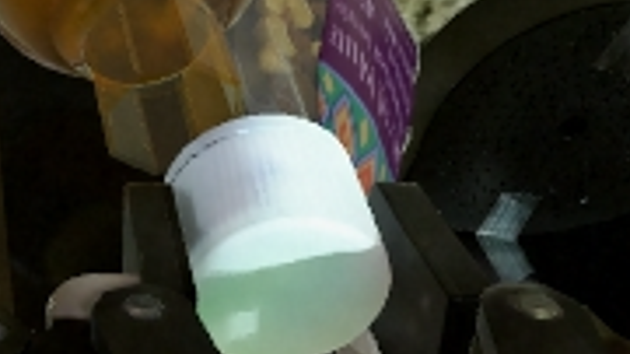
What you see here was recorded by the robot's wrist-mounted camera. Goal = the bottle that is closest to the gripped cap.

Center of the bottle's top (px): (173, 120)
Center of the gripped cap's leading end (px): (256, 190)
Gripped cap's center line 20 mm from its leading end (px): (274, 280)
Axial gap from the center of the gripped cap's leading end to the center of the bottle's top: 17.7 mm
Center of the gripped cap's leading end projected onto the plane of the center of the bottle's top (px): (231, 119)

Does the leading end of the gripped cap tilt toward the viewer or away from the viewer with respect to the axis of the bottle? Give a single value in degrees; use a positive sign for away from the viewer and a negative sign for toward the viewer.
5

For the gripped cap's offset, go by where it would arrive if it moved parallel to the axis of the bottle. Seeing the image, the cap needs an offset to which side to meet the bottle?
The left

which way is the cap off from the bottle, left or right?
right

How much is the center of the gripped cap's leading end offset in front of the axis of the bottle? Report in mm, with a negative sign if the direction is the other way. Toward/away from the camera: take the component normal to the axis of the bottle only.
-4.0

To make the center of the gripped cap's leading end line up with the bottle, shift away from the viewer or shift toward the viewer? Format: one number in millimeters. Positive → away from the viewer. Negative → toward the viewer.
-4.0

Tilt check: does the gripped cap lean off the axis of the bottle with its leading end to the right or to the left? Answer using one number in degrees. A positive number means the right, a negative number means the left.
6

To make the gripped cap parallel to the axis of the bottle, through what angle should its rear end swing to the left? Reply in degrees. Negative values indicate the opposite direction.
-6
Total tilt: 7 deg
